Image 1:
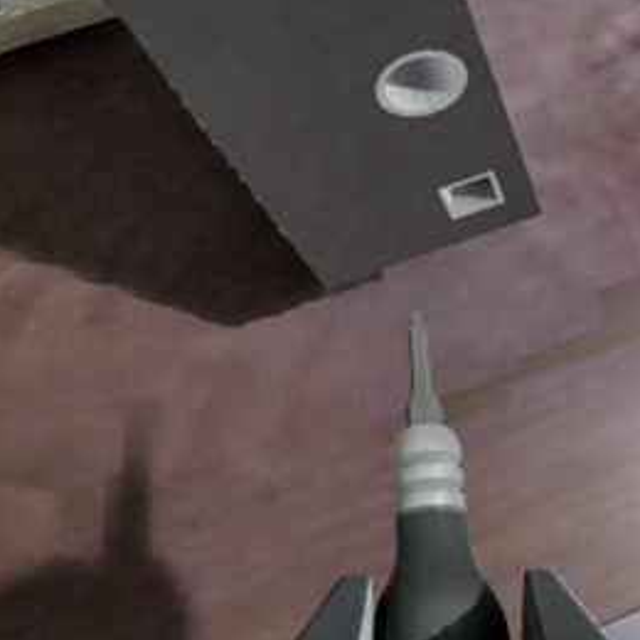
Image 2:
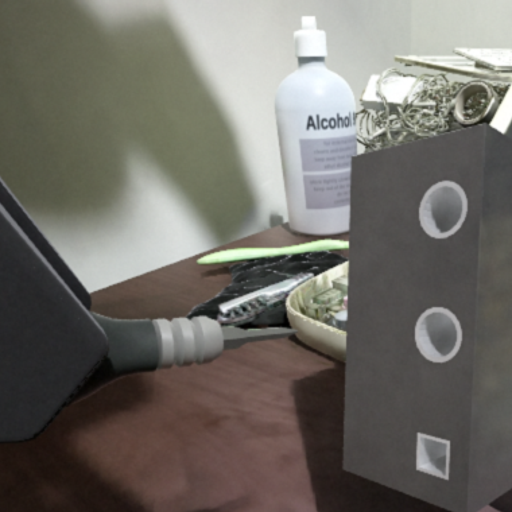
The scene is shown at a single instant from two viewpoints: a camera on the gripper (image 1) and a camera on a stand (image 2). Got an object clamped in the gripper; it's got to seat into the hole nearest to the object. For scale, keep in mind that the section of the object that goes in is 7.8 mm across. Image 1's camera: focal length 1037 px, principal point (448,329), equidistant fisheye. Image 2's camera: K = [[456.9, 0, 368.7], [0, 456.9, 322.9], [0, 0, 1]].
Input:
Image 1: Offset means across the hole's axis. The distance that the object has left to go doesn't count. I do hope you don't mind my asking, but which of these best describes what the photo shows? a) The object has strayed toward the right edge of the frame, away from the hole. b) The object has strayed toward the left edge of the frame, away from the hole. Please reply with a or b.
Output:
b

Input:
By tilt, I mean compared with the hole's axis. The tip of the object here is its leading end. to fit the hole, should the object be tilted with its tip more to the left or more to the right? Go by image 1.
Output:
left

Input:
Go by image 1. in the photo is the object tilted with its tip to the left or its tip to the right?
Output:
right

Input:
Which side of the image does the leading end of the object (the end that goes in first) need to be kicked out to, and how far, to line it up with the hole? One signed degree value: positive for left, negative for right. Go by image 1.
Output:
9°

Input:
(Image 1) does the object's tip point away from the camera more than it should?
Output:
no
